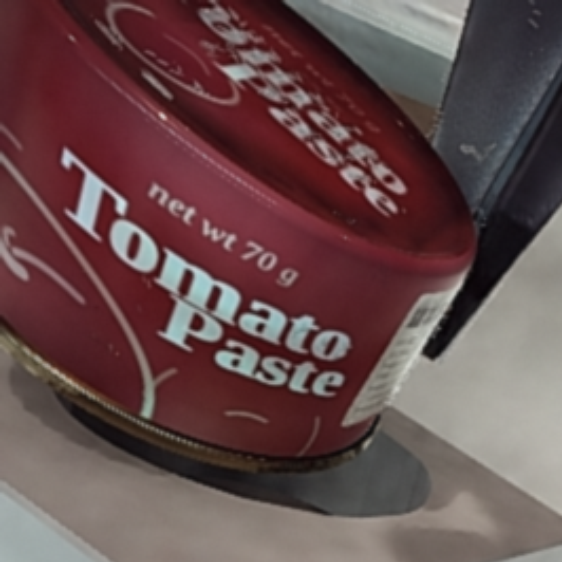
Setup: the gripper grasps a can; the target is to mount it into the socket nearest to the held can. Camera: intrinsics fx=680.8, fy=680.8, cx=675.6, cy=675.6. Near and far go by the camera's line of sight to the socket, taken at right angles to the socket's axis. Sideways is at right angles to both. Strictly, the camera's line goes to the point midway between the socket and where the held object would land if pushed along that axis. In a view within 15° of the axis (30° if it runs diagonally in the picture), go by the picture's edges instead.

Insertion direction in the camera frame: [-0.44, 0.78, 0.45]
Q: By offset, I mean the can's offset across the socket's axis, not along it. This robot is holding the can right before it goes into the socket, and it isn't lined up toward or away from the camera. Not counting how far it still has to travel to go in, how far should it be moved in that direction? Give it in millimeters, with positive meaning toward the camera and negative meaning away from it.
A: -3.5 mm
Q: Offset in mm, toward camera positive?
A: 3.5 mm
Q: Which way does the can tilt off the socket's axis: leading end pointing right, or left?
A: Left
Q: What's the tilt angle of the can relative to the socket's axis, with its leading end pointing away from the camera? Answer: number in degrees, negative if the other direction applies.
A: 20
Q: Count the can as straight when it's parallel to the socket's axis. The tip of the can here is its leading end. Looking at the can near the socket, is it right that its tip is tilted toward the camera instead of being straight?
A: No
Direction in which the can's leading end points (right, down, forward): [-0.68, 0.49, 0.55]
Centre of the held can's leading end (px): (198, 331)
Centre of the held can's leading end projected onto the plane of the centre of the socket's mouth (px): (187, 417)
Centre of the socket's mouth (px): (266, 432)
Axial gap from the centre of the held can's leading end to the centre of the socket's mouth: 13.9 mm
